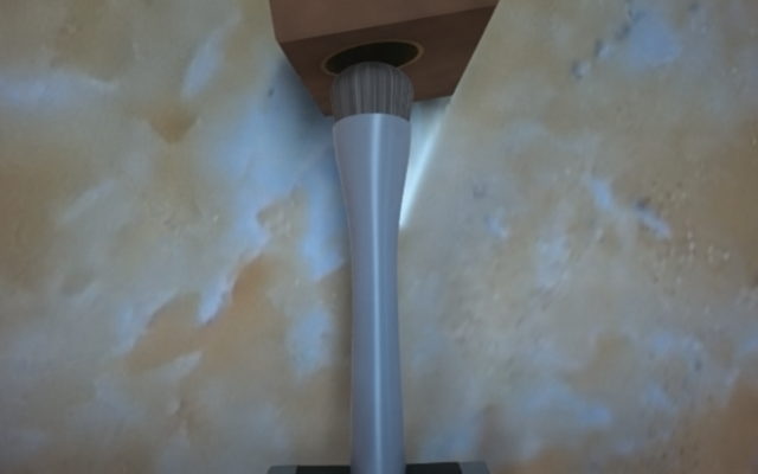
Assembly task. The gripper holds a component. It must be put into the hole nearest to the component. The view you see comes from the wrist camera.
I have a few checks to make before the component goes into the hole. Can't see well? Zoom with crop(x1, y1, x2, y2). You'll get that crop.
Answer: crop(150, 10, 550, 410)
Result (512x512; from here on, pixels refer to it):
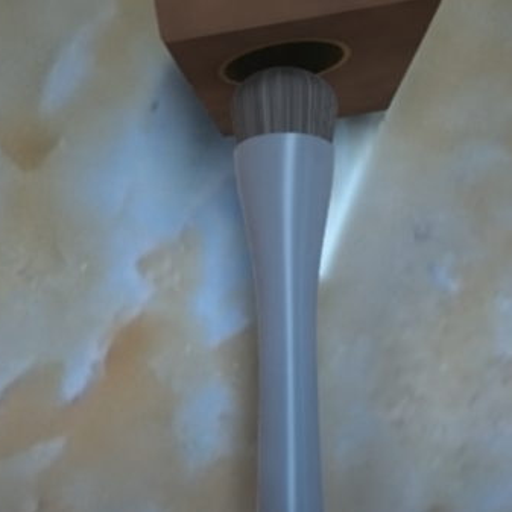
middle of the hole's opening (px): (284, 64)

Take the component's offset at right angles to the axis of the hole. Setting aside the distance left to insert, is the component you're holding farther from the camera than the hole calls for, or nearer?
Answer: Farther

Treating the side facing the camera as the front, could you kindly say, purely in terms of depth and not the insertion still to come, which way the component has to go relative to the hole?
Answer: Toward the front

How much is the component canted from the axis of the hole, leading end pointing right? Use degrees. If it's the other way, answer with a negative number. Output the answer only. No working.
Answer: 7

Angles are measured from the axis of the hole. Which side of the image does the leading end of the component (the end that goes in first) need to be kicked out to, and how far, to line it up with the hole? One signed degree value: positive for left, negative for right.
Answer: 7°
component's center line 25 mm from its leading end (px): (286, 225)
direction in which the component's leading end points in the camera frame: [-0.02, -0.99, 0.16]
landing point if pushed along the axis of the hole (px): (282, 70)
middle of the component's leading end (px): (283, 74)

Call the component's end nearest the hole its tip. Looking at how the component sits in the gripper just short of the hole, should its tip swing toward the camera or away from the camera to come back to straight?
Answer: Its tip should swing 11° toward the camera.

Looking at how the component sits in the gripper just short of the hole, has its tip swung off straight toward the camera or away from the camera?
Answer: Its tip has swung 11° away from the camera.
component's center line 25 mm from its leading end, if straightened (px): (308, 228)
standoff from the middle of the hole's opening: 0.7 mm
